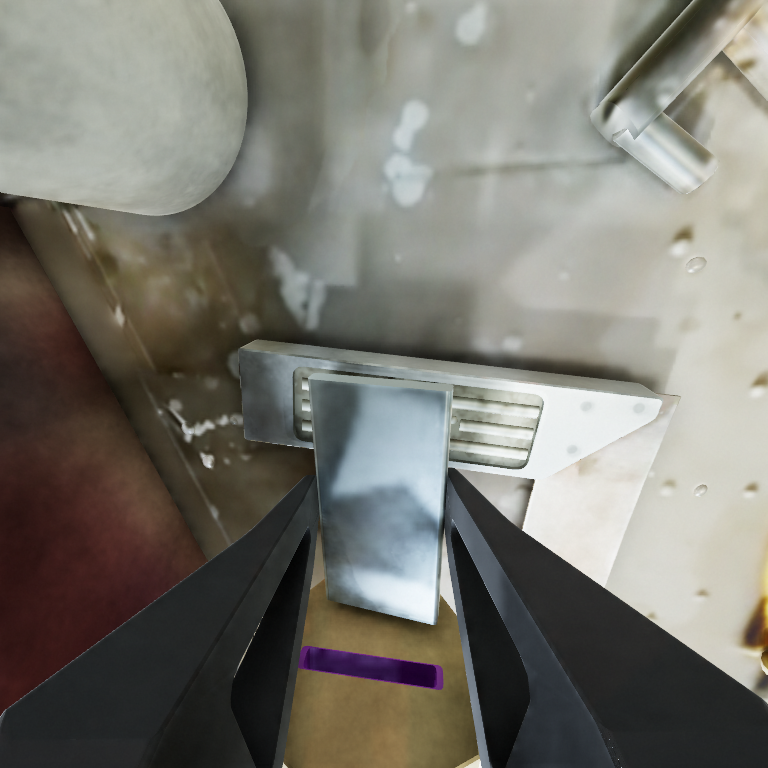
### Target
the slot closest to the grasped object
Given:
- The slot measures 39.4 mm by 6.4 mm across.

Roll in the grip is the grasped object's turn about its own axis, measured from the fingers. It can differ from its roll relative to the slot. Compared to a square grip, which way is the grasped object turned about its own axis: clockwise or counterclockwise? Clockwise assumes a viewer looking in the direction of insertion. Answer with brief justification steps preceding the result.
Across its leading end, its midline runs from [327, 593] to [438, 618]
Square in the fingers, that would run from [324, 605] to [437, 604]
So it's rolled about 15° clockwise
Answer: clockwise
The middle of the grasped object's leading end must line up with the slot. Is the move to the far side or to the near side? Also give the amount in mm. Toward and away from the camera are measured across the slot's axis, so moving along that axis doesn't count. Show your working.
Leading end at [381, 605], slot at [370, 666]
Gap along the axis ≈ 5.0 mm
Pushed straight in, it lands at [380, 616]
Its miss has a component of 50.5 px to the far side
Scale that way ≈ 3.01 px/mm
Offset = 50.5 / 3.01 = 16.8 mm
Answer: near side, 16.8 mm
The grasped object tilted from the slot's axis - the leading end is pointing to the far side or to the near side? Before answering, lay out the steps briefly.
If it were straight, the grasped object would be seen about 41° from end-on
It's seen about 38° from end-on
Its tail end leans 41 - 38 = 3° to the near side, so its leading end points to the far side
Answer: far side
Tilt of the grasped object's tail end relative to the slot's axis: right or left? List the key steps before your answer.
Leading end at [381, 605]
50 mm back along its center line: [379, 479]
If it were straight, that would be at [389, 474]
The difference has a component of 9.9 px left
At about 3.46 px/mm, that's 9.9 / 3.46 = 2.9 mm
Its tail end leans asin(2.9 / 50) = 3° that way, so its leading end points right
Answer: left
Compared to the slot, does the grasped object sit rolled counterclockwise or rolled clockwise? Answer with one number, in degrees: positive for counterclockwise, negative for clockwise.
-8
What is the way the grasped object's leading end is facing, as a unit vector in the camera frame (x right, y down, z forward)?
[0.01, 0.93, 0.36]
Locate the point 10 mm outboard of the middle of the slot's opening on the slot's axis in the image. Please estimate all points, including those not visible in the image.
[371, 642]
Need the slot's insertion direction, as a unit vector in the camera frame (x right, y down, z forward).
[-0.05, 0.95, 0.32]
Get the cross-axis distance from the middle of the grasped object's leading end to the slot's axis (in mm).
16.9 mm
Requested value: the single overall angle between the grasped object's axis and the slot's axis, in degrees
4°
